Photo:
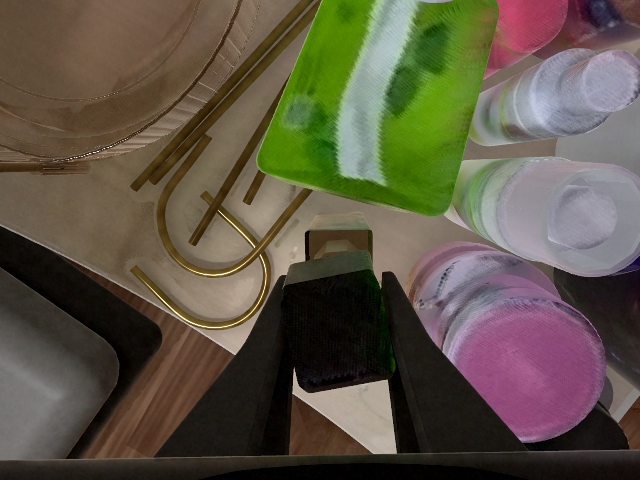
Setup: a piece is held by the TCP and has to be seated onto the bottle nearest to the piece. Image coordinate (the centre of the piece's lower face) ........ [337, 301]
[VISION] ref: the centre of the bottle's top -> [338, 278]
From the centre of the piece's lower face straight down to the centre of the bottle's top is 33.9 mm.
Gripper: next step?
It's lined up and straight, so push it straight on.
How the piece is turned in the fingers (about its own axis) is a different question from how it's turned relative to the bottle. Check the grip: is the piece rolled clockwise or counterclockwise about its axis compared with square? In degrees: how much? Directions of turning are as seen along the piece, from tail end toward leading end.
9 degrees counterclockwise
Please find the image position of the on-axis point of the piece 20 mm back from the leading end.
[337, 320]
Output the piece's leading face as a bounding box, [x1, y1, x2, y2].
[287, 248, 386, 352]
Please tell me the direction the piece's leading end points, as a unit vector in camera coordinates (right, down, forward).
[0.03, -0.15, 0.99]
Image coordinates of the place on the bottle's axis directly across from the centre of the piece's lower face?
[337, 302]
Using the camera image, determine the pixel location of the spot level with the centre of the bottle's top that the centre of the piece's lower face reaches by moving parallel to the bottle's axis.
[338, 277]
